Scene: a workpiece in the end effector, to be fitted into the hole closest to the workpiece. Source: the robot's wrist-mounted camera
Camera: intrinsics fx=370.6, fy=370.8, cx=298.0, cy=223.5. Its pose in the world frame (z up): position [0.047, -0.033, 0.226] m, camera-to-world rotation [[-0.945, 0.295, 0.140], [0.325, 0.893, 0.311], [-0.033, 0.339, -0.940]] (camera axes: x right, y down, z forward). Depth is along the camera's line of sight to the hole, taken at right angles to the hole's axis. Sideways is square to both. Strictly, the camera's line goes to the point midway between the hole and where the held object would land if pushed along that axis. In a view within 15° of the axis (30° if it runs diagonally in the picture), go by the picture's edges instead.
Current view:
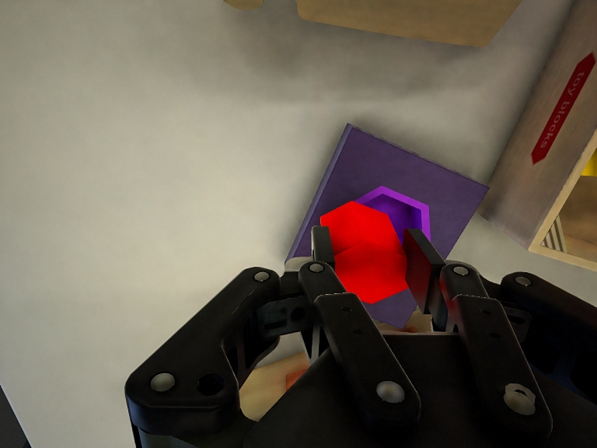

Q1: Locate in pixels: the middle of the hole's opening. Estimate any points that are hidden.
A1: [385, 228]
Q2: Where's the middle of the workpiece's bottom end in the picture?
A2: [355, 229]
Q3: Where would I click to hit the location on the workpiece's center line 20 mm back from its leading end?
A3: [361, 250]
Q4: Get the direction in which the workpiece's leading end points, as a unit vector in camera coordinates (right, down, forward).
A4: [-0.01, -0.50, 0.87]
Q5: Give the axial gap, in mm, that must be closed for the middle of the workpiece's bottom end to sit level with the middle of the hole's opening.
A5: 10.4 mm
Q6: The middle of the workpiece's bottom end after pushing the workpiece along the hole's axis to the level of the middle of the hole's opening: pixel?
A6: [353, 222]
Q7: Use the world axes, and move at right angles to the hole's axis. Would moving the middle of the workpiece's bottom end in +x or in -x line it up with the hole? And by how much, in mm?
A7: 16.3 mm -x
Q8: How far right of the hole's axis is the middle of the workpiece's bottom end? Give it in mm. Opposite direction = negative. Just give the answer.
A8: -15.2
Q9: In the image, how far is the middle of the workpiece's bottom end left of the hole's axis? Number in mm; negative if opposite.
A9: 15.2
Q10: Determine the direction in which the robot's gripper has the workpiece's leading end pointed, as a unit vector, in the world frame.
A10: [-0.02, -0.18, -0.98]
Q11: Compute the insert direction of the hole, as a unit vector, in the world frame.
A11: [0.00, 0.00, -1.00]
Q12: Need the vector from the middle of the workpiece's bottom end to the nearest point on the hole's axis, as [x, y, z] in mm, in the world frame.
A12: [-16.3, 9.1, 0.0]
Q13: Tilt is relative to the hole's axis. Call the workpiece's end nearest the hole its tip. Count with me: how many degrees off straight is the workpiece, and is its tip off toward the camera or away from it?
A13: 10.1 degrees, toward the camera.
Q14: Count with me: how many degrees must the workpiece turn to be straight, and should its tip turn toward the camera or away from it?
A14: 10.1 degrees, away from the camera.
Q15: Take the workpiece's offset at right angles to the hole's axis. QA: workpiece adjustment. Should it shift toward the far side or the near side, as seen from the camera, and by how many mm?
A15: Far side, 10.7 mm
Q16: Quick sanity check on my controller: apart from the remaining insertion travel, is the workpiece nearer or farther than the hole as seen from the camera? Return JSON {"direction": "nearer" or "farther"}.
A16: {"direction": "nearer"}
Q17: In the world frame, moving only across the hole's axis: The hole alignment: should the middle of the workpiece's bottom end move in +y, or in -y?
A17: +y
